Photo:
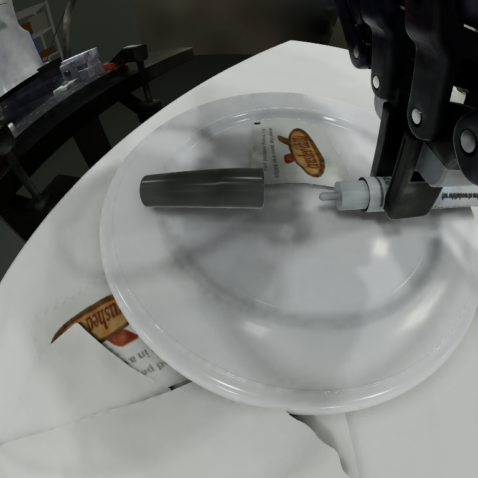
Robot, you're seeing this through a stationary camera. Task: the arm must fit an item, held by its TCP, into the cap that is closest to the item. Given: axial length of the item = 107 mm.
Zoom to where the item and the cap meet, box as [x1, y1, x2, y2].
[230, 150, 400, 320]
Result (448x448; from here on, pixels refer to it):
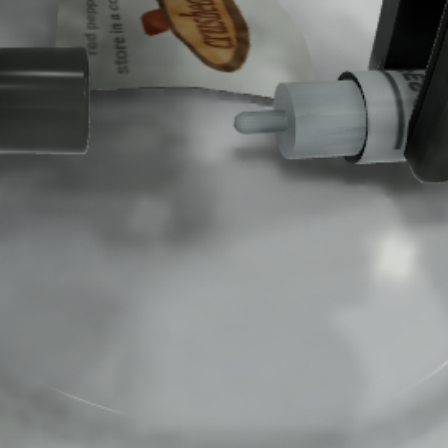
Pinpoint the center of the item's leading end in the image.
(233, 123)
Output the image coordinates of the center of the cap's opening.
(87, 100)
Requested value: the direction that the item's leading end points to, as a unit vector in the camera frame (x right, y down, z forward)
[-0.99, 0.08, 0.14]
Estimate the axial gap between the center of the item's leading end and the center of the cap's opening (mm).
21.5
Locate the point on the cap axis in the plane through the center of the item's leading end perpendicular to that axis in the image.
(237, 103)
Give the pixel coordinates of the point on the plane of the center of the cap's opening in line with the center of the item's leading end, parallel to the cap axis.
(86, 120)
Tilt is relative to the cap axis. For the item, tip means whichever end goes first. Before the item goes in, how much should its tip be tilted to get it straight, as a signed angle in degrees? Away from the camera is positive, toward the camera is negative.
-4°
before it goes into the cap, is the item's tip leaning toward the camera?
no
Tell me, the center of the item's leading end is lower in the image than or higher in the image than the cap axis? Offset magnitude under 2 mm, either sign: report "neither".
Lower
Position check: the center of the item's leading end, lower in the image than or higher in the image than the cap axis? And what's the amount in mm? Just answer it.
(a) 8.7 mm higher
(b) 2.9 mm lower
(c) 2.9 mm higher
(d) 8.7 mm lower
b
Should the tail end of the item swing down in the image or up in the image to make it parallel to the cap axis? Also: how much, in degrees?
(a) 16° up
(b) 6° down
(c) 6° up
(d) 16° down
b
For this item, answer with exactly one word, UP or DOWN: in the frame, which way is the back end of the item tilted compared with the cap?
UP
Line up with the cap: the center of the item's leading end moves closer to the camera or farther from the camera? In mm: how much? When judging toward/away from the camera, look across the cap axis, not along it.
Can't tell exactly from this view: somewhere between 5.0 mm closer and 15.0 mm farther. I'd look again from closer, or from another side.
